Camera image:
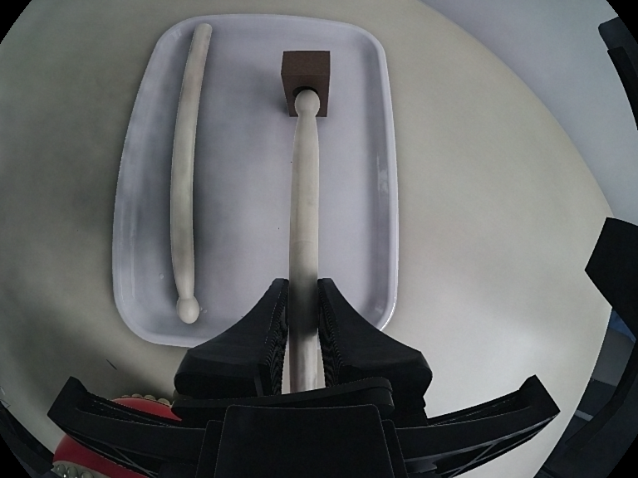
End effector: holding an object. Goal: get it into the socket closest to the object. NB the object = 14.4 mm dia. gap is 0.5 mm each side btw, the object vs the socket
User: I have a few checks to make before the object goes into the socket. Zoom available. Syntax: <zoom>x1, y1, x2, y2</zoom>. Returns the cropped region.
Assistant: <zoom>240, 60, 360, 180</zoom>
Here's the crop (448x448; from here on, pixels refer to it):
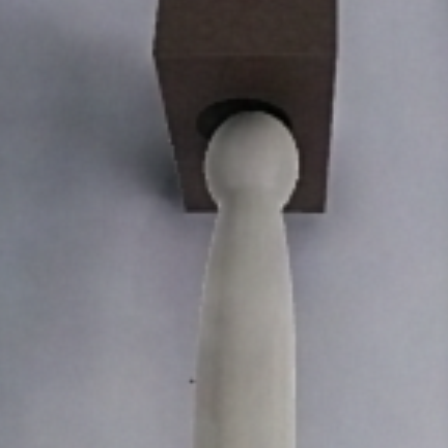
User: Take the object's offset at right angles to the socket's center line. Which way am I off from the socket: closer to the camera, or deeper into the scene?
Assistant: Closer to the camera.
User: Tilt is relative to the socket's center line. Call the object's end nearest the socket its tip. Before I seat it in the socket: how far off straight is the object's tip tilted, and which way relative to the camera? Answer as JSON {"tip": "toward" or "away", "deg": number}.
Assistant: {"tip": "away", "deg": 4}
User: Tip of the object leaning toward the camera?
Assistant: No
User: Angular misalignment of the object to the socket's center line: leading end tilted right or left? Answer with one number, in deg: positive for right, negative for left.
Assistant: 0
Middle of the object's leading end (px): [253, 118]
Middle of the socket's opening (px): [243, 124]
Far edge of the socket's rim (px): [242, 149]
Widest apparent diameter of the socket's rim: 95 px
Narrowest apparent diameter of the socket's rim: 51 px
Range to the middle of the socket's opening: 16.4 cm
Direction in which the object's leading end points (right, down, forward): [0.01, -1.00, 0.10]
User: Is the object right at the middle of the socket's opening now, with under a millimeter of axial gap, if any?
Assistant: Yes
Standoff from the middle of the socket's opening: 1 mm
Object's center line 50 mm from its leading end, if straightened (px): [243, 406]
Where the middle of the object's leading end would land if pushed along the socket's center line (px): [253, 114]
